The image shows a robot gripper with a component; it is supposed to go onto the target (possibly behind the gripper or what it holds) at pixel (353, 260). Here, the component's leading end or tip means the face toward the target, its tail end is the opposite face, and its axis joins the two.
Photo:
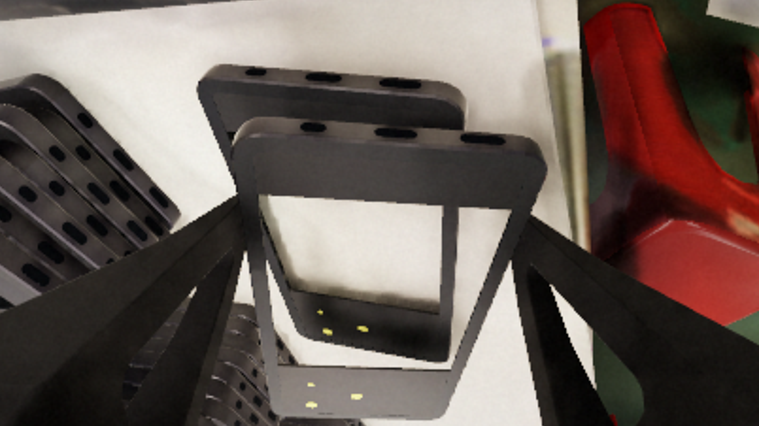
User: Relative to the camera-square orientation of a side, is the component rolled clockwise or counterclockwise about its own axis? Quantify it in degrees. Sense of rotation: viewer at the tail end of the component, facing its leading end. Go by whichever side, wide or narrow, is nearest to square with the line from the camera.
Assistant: Clockwise, 3°
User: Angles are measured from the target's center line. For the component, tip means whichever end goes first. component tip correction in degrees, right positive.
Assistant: 11
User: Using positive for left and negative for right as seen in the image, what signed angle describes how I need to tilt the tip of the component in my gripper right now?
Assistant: -11°
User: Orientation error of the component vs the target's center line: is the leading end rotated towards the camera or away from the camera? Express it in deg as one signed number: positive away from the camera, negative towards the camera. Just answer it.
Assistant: 6
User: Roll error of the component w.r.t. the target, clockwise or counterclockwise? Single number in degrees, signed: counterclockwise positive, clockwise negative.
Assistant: -8
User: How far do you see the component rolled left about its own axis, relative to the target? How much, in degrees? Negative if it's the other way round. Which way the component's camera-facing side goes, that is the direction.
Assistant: -8
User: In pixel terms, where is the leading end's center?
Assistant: [371, 306]
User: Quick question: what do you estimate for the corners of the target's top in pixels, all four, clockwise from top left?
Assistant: [184, 73], [468, 97], [449, 366], [298, 338]
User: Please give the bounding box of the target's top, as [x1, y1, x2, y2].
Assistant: [184, 73, 468, 366]
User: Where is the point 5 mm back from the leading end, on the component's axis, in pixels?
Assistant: [371, 320]
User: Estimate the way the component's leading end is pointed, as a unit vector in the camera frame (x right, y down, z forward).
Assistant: [-0.01, -0.62, 0.78]
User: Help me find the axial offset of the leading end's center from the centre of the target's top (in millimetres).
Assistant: 15.6 mm
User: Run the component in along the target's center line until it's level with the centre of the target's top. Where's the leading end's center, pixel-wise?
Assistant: [381, 266]
